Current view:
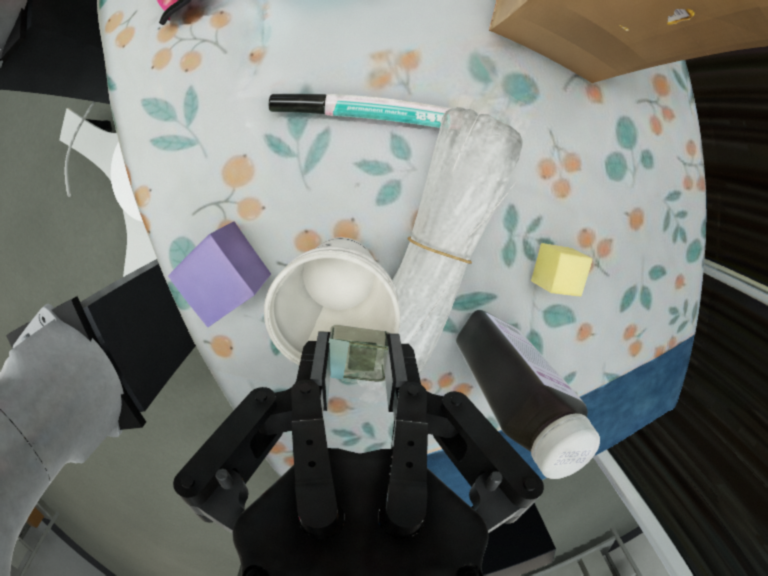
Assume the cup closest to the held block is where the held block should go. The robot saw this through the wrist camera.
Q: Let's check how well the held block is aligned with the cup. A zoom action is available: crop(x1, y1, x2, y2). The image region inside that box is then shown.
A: crop(220, 140, 490, 410)
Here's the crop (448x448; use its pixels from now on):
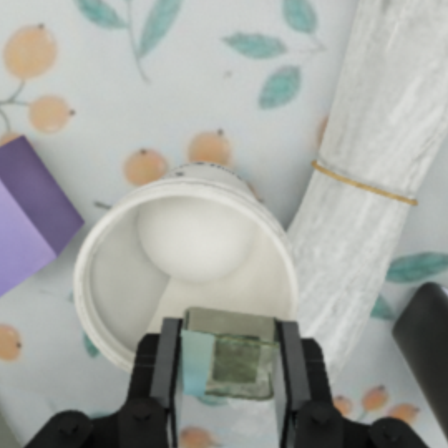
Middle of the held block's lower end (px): (230, 341)
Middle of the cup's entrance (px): (185, 299)
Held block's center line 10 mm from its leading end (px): (230, 360)
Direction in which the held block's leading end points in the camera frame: [-0.05, -0.49, 0.87]
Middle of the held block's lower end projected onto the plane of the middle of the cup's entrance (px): (230, 335)
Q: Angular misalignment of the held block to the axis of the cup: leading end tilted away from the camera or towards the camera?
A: Towards
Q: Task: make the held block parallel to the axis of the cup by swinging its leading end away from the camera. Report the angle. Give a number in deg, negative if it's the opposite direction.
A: 9.7
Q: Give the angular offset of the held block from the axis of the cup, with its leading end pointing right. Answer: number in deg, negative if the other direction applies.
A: 0.1
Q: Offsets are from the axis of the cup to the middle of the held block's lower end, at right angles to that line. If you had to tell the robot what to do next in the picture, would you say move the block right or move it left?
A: I'd say move it left.
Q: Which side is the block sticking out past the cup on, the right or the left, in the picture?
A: right
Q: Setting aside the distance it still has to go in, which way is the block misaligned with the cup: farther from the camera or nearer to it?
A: Farther
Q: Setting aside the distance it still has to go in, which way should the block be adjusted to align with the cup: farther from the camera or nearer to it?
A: Nearer
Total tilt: 9.7°
